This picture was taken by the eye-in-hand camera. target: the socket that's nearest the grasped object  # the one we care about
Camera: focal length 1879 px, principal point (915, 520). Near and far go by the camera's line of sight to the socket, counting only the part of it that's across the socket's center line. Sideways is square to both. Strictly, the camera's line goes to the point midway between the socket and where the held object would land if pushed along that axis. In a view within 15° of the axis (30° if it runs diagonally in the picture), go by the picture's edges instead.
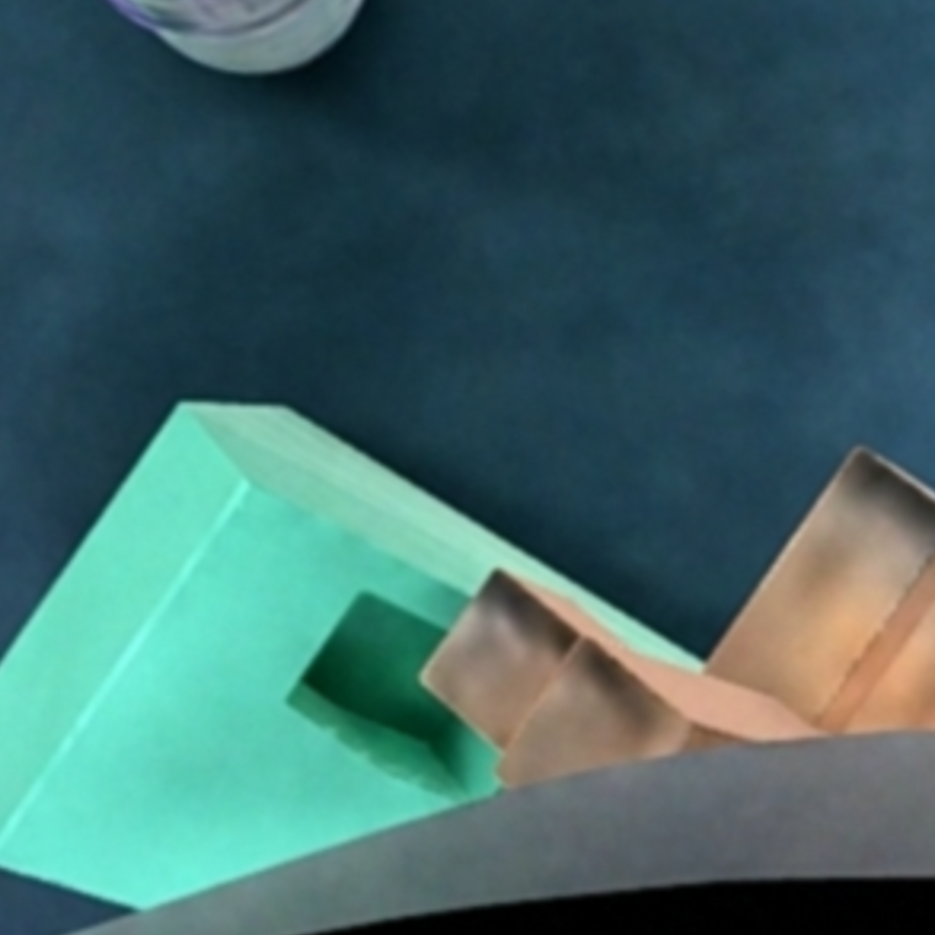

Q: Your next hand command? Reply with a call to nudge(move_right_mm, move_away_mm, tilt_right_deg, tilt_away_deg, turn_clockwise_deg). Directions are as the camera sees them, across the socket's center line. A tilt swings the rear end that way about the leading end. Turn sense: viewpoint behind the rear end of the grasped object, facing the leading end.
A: nudge(-11.0, 2.2, -5, -16, 0)
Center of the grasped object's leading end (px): (529, 662)
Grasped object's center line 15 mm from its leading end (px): (620, 741)
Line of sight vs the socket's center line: 36 deg
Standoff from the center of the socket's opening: 9 mm
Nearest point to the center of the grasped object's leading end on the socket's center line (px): (457, 746)
